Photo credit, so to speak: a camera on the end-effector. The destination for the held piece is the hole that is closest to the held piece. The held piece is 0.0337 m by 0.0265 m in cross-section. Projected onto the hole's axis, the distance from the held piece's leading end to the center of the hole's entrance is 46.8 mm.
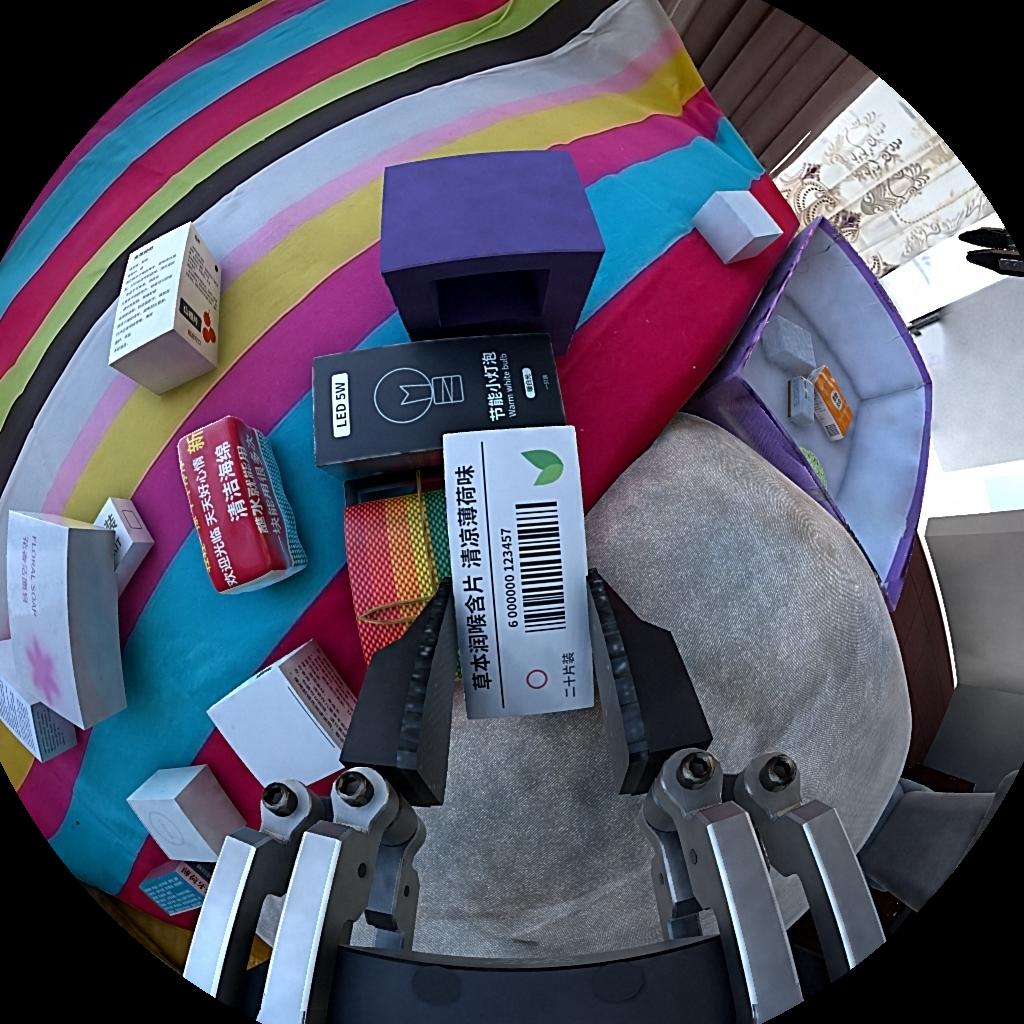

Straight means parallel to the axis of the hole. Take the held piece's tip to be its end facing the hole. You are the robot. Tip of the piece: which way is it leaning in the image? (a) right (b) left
a

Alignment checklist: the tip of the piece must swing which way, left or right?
left

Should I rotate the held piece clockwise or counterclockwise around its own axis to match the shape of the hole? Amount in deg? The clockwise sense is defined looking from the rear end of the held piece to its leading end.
Counterclockwise, 1°

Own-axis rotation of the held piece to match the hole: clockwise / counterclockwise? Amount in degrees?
Counterclockwise, 1°

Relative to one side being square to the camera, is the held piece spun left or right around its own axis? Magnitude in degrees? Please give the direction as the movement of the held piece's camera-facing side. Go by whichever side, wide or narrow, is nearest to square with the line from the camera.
Right, 3°

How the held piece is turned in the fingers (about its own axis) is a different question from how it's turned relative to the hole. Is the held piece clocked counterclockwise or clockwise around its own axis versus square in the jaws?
Clockwise

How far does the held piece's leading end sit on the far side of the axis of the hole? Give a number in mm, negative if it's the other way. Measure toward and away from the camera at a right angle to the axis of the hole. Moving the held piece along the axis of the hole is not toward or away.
0.5
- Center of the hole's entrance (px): (490, 299)
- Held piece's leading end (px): (507, 440)
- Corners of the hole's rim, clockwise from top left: (426, 281), (550, 268), (541, 316), (440, 328)
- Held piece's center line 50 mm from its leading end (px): (521, 619)
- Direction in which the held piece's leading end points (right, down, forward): [-0.08, -0.99, 0.06]
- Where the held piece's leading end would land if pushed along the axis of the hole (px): (488, 300)
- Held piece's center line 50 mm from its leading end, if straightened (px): (531, 617)
